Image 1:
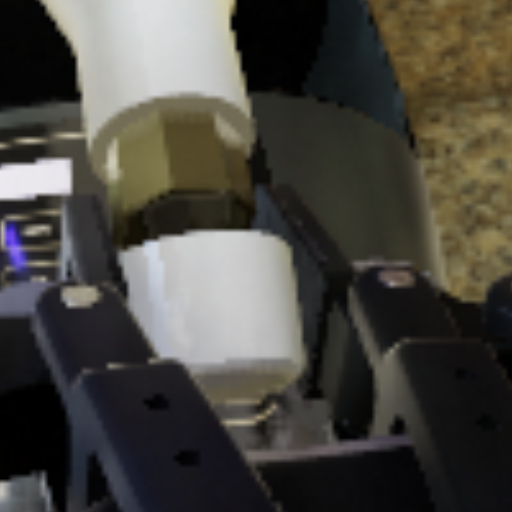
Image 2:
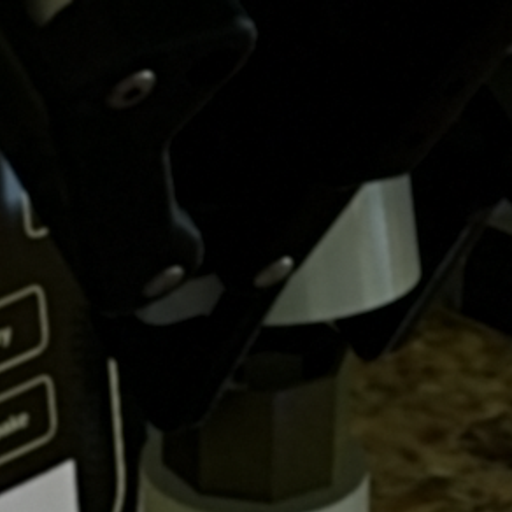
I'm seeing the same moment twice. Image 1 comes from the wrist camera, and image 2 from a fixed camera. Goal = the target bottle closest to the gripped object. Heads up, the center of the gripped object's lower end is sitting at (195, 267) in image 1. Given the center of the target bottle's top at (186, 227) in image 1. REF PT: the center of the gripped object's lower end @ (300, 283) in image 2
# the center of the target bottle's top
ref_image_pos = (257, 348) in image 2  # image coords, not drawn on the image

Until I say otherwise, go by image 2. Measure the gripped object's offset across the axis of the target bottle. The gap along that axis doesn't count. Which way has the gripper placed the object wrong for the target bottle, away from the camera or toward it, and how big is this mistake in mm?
Toward the camera, 5.0 mm.

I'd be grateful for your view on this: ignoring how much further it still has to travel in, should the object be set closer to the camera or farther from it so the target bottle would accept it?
farther
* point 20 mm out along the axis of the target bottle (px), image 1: (201, 330)

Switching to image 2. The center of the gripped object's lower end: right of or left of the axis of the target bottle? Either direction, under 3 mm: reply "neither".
right

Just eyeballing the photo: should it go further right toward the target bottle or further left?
It should go further left.
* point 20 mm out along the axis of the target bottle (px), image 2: (261, 211)
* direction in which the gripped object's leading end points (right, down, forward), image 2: [0.12, 0.92, 0.37]

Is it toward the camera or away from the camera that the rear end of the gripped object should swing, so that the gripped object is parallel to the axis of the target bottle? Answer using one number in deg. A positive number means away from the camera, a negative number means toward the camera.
-8

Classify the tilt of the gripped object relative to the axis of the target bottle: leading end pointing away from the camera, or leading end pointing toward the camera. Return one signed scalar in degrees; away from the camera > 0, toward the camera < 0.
-8
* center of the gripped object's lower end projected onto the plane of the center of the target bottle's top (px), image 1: (185, 204)

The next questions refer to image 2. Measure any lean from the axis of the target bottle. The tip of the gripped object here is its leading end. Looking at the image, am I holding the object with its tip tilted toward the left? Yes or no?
No

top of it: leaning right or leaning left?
left
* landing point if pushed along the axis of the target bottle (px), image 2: (297, 367)
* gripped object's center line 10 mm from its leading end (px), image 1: (202, 327)
